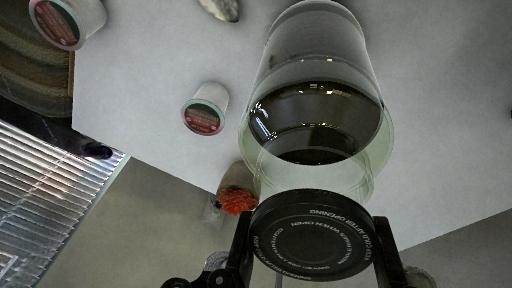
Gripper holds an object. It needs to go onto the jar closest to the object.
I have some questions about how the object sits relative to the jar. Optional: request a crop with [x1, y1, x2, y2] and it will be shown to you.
[230, 58, 460, 288]
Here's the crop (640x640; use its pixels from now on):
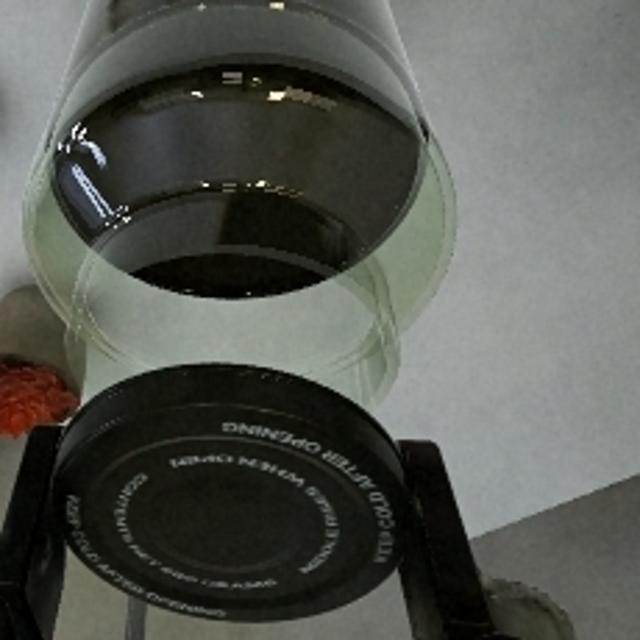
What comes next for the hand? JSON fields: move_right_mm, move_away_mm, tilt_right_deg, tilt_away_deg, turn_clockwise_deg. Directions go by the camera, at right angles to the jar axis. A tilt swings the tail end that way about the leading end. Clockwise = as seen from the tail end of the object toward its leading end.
{"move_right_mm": 0.0, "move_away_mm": -25.3, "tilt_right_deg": -1, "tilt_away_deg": 7, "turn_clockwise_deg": 0}
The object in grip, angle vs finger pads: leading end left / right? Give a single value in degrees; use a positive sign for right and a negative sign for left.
0
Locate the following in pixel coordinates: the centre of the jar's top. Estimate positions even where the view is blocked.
(224,363)
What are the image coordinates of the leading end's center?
(223,485)
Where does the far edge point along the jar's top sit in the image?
(223,454)
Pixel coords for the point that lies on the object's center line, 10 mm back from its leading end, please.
(223,530)
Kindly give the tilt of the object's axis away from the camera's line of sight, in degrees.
53°
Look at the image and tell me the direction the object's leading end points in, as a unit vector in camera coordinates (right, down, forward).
[0.16, -0.57, 0.81]
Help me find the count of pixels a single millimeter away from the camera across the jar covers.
3.4
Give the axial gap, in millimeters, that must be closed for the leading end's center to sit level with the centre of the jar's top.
10.3 mm
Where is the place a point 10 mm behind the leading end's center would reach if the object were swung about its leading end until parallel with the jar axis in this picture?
(222,534)
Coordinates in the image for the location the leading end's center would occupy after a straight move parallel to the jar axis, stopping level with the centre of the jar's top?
(223,440)
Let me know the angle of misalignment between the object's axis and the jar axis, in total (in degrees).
7°
